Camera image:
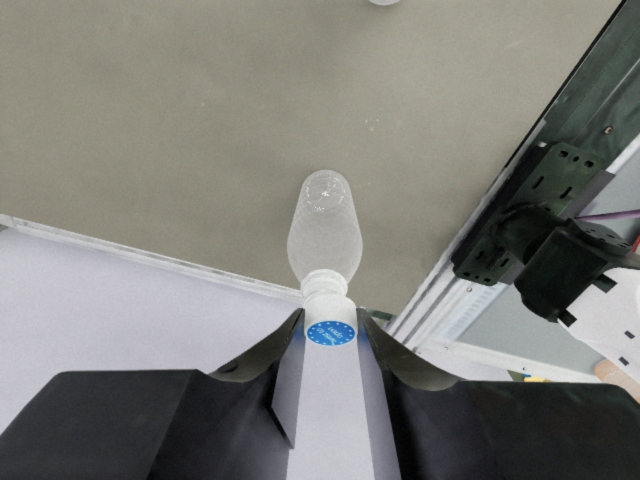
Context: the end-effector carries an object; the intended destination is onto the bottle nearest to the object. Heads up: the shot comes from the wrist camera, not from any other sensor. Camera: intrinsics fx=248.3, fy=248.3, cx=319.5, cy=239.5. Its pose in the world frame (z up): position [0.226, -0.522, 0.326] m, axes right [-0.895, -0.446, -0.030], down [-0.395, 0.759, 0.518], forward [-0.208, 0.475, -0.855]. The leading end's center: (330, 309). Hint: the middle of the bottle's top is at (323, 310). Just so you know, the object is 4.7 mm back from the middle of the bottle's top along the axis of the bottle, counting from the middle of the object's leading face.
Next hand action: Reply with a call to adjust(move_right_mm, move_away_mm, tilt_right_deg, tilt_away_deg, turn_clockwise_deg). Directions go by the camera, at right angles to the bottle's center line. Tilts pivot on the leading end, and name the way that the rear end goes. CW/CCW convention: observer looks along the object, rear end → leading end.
adjust(-4.3, 5.5, 0, -9, 0)
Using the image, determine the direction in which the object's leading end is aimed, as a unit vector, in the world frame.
[0.08, -0.14, -0.99]
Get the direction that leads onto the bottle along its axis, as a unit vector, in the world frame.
[0.00, 0.00, -1.00]
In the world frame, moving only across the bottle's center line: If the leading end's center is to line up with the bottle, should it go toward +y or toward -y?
+y
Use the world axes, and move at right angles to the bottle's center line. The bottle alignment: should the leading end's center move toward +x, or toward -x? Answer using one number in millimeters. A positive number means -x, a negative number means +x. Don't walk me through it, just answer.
-1.3
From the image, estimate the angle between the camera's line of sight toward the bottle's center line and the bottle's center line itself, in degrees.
47
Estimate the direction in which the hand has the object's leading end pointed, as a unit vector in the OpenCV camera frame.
[0.02, -0.65, 0.76]
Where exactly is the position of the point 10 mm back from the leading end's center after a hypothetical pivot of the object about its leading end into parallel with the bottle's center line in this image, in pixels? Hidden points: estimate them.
(330, 323)
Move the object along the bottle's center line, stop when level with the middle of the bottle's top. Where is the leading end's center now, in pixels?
(330, 303)
